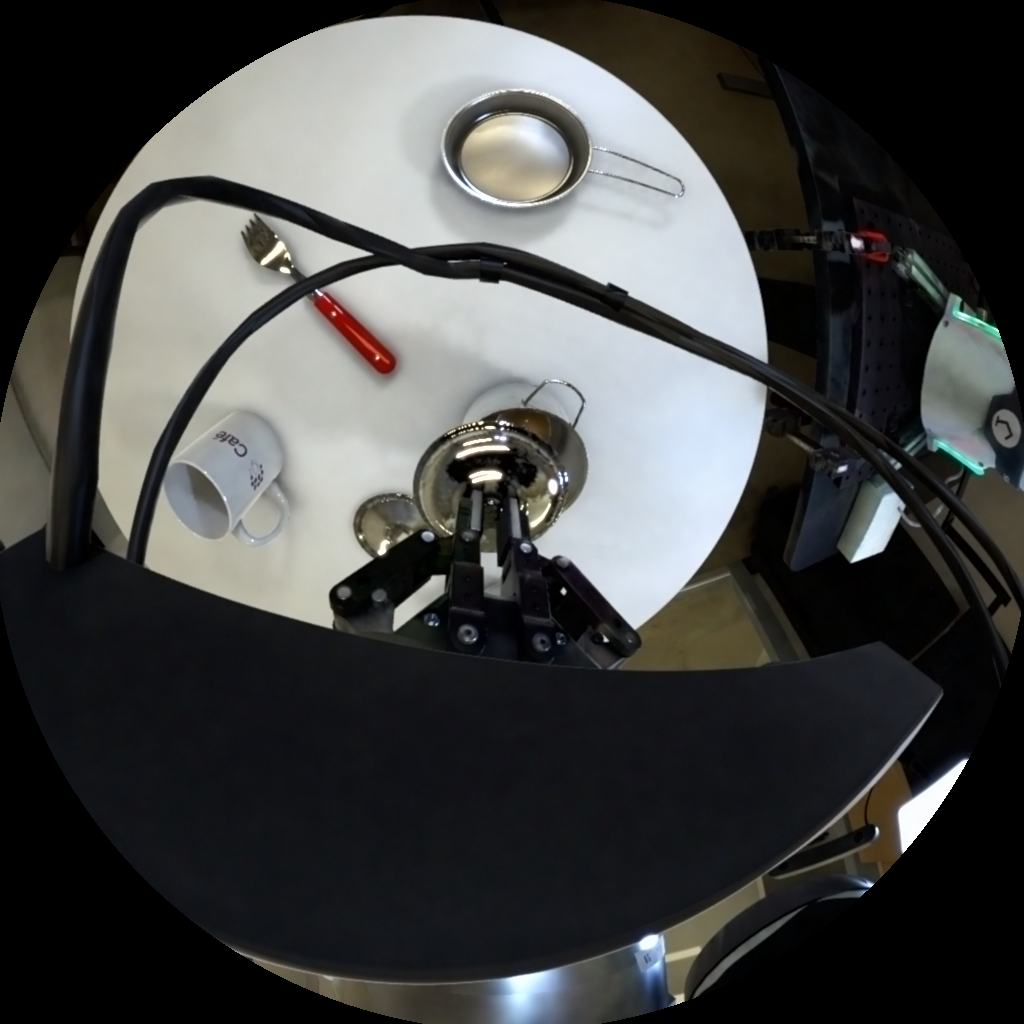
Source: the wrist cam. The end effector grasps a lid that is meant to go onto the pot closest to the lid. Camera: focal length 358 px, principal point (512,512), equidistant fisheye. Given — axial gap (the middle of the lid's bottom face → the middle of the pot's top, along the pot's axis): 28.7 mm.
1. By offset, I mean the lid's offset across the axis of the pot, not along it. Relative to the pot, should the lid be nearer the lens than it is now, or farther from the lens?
Farther
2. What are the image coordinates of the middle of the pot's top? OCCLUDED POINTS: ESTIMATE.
(520,472)
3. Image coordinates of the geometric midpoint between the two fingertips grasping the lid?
(490,507)
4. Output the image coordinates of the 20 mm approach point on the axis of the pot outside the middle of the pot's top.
(522,488)
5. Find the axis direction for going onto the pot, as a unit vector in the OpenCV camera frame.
[-0.04, -0.59, 0.81]
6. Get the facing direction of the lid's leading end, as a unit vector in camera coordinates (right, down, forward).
[-0.05, -0.58, 0.81]
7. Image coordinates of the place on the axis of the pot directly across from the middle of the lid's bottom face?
(523,496)
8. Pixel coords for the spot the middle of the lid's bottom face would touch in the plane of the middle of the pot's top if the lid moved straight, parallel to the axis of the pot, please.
(490,470)
